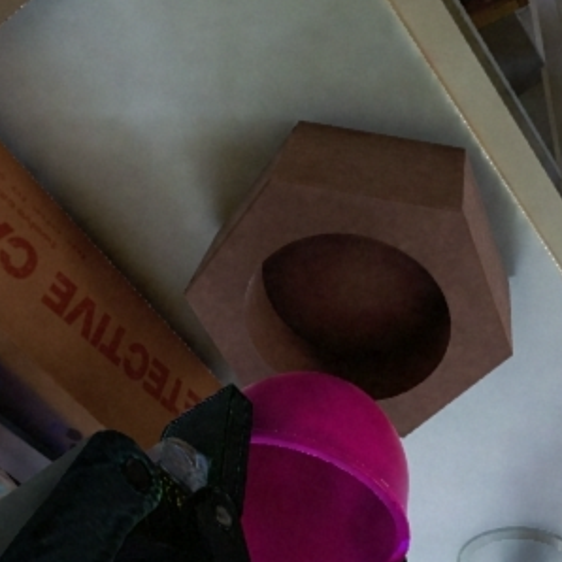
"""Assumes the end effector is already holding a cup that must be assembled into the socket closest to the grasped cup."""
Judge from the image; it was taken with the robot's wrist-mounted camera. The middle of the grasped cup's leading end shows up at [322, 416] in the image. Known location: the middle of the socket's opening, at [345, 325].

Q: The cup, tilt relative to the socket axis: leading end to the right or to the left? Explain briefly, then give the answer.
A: Leading end at [322, 416]
30 mm back along its center line: [291, 504]
If it were straight, that would be at [301, 502]
The difference has a component of 8.9 px to the left
At about 4.12 px/mm, that's 8.9 / 4.12 = 2.2 mm
Its rear end leans asin(2.2 / 30) = 4° that way, so its leading end points to the right
So: right
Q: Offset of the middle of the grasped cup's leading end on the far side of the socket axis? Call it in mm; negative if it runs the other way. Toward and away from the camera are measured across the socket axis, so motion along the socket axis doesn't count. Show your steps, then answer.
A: Leading end at [322, 416], socket at [345, 325]
Gap along the axis ≈ 14.2 mm
Pushed straight in, it lands at [331, 381]
Its miss has a component of 58.2 px further from the camera
Scale that way ≈ 2.74 px/mm
Offset = 58.2 / 2.74 = 21.2 mm
So: 21.2
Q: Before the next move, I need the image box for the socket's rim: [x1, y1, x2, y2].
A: [244, 233, 450, 402]
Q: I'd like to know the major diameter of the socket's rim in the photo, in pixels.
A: 209
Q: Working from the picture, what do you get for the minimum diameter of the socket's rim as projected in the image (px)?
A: 165
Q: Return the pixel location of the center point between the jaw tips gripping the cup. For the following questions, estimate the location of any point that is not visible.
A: [291, 482]
